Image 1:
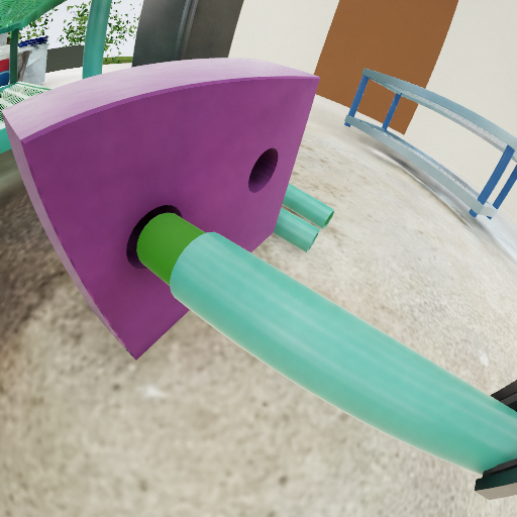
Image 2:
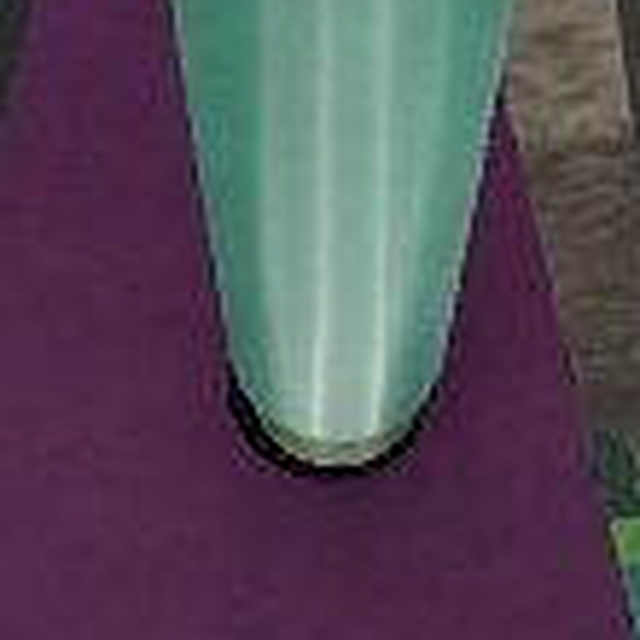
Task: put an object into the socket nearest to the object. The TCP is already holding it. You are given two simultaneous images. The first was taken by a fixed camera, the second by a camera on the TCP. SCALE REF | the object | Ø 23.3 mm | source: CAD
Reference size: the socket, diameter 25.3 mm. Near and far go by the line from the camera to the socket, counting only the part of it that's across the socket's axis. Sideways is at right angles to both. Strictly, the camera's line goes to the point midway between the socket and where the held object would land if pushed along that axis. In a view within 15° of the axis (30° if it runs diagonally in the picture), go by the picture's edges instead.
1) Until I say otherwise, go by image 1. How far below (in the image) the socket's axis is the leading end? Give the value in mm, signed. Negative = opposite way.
-0.4

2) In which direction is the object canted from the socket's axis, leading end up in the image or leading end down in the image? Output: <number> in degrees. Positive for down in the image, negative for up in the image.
2

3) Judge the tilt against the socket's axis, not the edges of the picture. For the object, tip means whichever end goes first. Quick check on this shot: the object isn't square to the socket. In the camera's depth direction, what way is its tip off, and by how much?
Away from the camera, 3°

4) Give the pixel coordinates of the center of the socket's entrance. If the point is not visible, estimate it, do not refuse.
(156, 238)

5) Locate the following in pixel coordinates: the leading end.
(159, 238)

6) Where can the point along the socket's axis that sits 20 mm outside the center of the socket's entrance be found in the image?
(196, 270)

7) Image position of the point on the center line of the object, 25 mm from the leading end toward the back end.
(214, 277)

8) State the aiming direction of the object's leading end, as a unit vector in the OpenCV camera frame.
[-0.82, -0.49, 0.30]

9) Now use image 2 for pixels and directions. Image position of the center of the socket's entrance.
(330, 384)

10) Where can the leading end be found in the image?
(336, 389)

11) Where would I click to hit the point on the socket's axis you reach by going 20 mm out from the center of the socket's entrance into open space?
(331, 321)

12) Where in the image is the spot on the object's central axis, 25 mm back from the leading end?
(337, 321)

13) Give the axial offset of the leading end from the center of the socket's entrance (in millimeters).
2.5 mm

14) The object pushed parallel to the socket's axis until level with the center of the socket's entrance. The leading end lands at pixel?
(335, 396)

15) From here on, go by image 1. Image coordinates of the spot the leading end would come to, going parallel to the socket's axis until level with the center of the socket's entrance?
(154, 235)
